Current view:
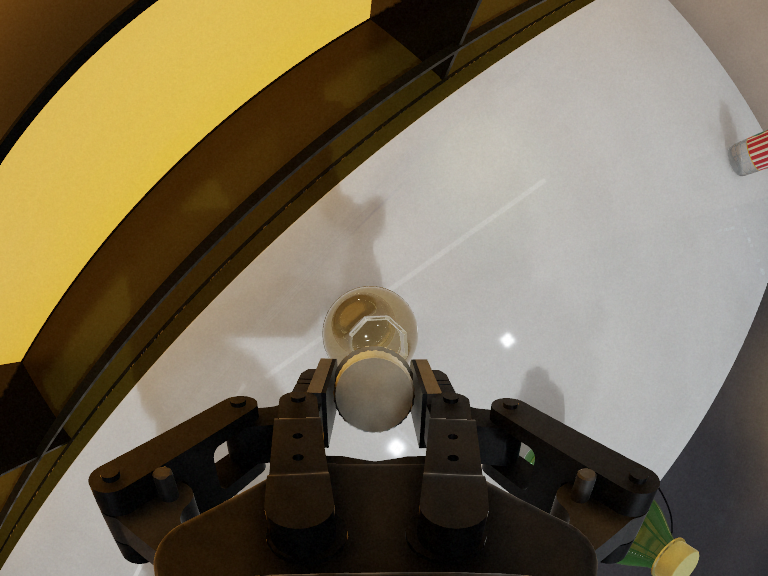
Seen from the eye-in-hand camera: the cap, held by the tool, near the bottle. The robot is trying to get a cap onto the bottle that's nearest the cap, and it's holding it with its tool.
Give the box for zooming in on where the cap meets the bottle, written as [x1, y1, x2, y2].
[270, 280, 510, 520]
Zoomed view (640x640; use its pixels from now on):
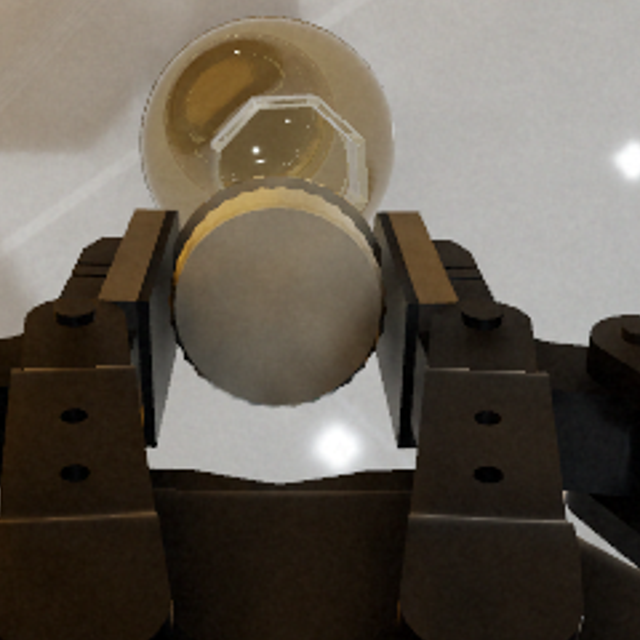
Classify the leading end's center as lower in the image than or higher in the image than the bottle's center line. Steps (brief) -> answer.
Leading end at (276, 282), bottle at (290, 175)
Gap along the axis ≈ 9.3 mm
Pushed straight on, it lands at (272, 269)
Its miss has a component of 94.5 px toward the bottom of the picture
Scale that way ≈ 6.14 px/mm
Offset = 94.5 / 6.14 = 15.4 mm
Answer: lower
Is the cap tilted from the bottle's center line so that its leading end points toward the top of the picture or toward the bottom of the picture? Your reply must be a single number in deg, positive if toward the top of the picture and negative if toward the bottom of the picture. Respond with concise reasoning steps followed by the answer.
Leading end at (276, 282)
10 mm back along its center line: (277, 298)
If it were straight, that would be at (281, 297)
The difference has a component of 0.4 px toward the bottom of the picture
At about 6.79 px/mm, that's 0.4 / 6.79 = 0.1 mm
Its back end leans asin(0.1 / 10) = 1° that way, so its leading end points toward the top of the picture
Answer: 1
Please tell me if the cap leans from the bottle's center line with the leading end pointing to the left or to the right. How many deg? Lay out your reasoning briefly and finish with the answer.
Leading end at (276, 282)
10 mm back along its center line: (277, 298)
If it were straight, that would be at (281, 297)
The difference has a component of 4.2 px to the left
At about 7.06 px/mm, that's 4.2 / 7.06 = 0.6 mm
Its back end leans asin(0.6 / 10) = 3° that way, so its leading end points to the right
Answer: right, 3°
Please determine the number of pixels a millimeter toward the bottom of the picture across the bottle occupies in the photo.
6.2
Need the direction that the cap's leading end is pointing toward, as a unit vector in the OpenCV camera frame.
[-0.03, 0.04, 1.00]
